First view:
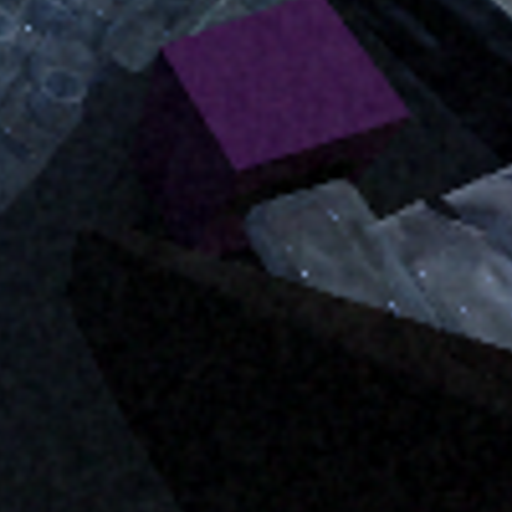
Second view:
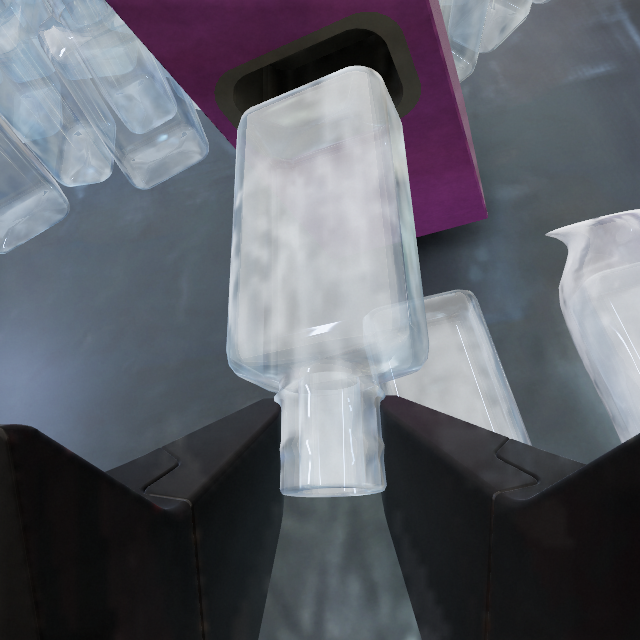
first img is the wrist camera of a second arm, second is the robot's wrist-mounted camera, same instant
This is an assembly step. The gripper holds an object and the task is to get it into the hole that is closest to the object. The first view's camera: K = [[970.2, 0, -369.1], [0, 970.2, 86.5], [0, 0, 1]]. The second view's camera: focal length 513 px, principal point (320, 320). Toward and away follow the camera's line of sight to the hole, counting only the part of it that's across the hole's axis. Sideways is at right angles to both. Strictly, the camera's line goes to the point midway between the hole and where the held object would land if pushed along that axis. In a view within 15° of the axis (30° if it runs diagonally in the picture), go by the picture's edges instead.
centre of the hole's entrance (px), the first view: (292, 187)
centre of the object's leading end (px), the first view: (292, 201)
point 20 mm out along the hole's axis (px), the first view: (324, 238)
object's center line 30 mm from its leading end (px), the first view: (341, 279)
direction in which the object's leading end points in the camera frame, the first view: [-0.20, -0.83, 0.53]
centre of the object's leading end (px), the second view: (319, 119)
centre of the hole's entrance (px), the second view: (318, 96)
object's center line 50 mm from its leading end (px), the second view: (326, 318)
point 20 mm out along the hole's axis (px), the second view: (321, 166)
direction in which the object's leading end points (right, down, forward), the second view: [-0.03, -0.91, 0.41]
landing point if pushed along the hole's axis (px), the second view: (318, 107)
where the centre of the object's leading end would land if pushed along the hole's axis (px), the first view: (286, 191)
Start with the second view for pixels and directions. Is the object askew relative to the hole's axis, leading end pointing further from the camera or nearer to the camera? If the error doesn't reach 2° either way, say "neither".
neither
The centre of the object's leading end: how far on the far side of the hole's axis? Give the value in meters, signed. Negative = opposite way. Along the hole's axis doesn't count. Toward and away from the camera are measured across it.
0.003
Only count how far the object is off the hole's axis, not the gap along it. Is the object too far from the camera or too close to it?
Too far from the camera, by 3 mm.
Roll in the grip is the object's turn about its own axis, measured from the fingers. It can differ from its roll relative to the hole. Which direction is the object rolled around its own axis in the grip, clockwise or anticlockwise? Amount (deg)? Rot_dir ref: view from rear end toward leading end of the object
anticlockwise, 25°
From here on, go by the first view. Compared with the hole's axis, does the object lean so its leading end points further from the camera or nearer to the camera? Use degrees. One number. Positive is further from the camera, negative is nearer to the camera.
1
